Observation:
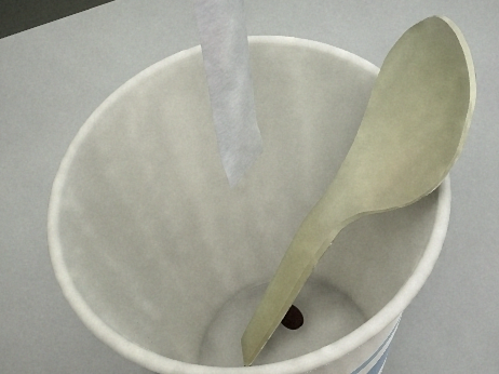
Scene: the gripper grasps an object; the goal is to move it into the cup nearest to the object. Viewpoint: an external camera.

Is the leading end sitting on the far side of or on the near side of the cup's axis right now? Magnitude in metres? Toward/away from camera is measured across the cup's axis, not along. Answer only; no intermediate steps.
Far side, 0.0012 m
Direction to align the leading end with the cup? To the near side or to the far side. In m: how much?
Near side, 0.0012 m
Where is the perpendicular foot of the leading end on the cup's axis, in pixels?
(244, 175)
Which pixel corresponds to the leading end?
(246, 170)
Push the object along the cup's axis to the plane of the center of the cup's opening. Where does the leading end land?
(247, 173)
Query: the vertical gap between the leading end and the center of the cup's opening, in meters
0.0012 m
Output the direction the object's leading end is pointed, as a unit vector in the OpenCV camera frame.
[0.03, 0.66, 0.75]
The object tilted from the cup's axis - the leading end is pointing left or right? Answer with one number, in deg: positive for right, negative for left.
-3
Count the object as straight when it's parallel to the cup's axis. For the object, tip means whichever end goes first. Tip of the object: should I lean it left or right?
Right.
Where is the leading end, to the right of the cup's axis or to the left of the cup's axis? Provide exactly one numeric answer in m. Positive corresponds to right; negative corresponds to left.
0.0006
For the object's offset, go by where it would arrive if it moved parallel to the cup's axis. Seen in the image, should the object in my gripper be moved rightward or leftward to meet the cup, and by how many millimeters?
Leftward, 0.6 mm
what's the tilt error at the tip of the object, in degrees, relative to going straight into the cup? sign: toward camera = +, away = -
+2°
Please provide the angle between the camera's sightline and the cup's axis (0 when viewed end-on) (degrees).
35 degrees
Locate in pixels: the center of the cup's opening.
(245, 178)
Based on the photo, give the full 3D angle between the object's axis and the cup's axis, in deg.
3 degrees
